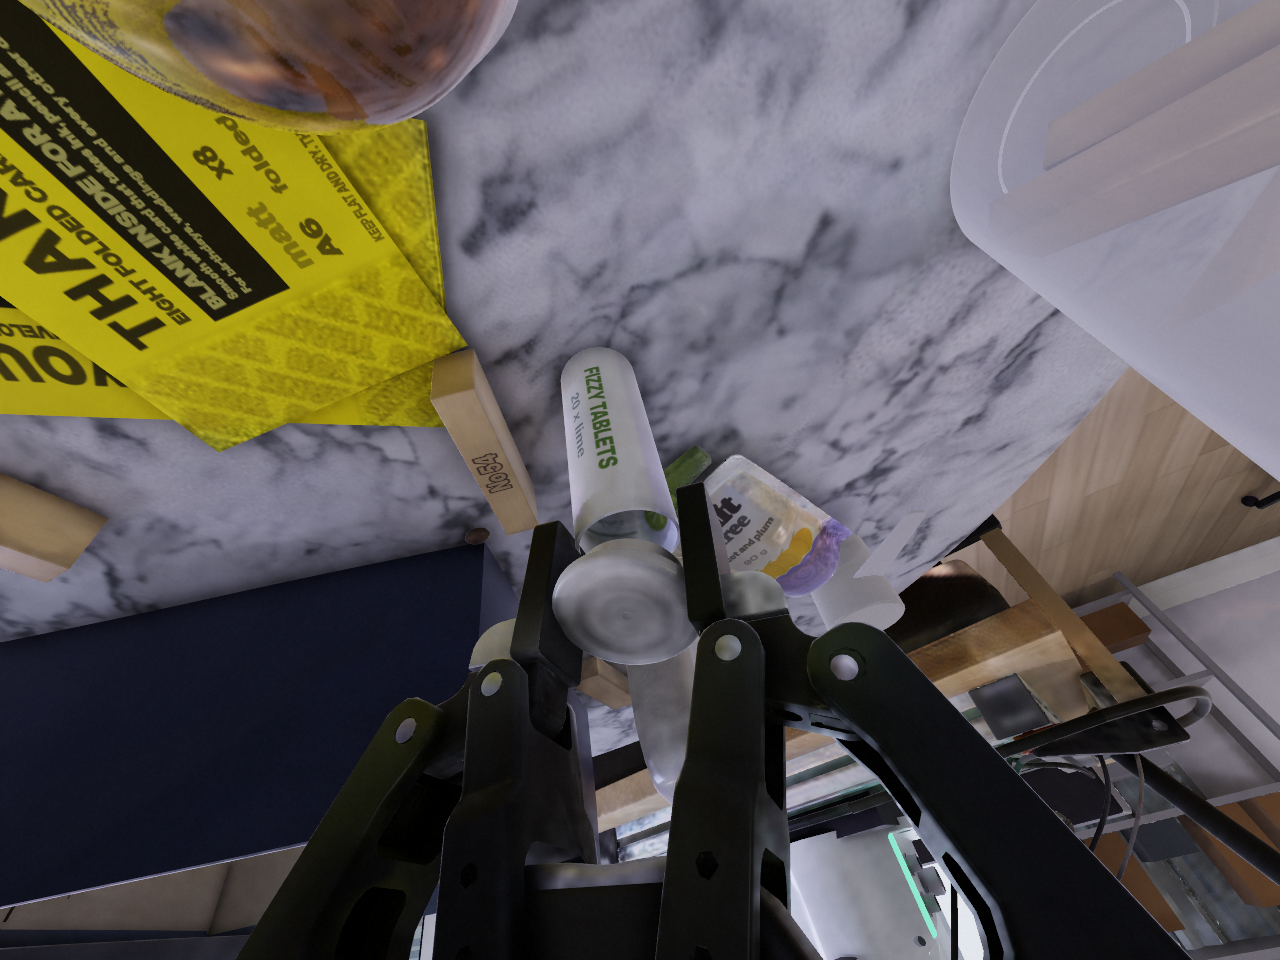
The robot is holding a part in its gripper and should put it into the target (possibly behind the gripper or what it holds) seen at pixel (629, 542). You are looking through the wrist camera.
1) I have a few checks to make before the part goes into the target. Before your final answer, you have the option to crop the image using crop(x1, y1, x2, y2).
crop(480, 410, 720, 650)
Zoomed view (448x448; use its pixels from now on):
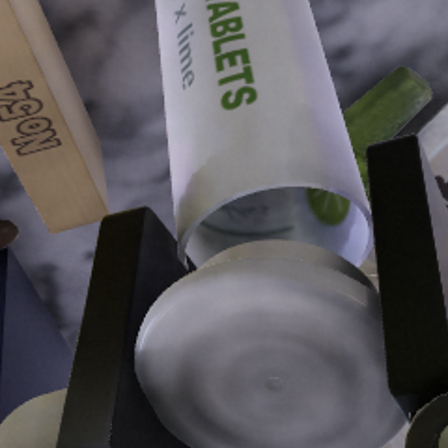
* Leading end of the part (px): (283, 322)
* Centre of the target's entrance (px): (278, 248)
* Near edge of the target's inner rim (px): (267, 188)
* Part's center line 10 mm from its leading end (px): (275, 378)
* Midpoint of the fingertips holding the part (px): (281, 212)
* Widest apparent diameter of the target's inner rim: 186 px
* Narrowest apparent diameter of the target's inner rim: 111 px
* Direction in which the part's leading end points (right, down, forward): [0.09, -0.51, 0.85]
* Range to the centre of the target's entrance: 13.5 cm
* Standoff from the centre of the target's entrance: 16.4 mm
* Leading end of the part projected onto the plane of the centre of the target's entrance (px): (265, 225)
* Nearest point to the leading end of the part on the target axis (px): (296, 342)
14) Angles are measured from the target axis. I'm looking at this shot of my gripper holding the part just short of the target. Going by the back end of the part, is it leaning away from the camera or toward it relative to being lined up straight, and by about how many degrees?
Toward the camera, 16.2°
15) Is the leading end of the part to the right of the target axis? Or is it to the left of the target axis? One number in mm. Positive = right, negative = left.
-1.2
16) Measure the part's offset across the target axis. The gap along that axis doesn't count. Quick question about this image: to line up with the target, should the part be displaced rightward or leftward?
It should be displaced rightward.
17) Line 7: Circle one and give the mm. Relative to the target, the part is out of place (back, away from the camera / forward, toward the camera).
Forward, toward the camera, 5.9 mm
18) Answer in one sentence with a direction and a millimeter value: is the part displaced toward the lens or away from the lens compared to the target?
It is displaced 5.9 mm toward the lens.
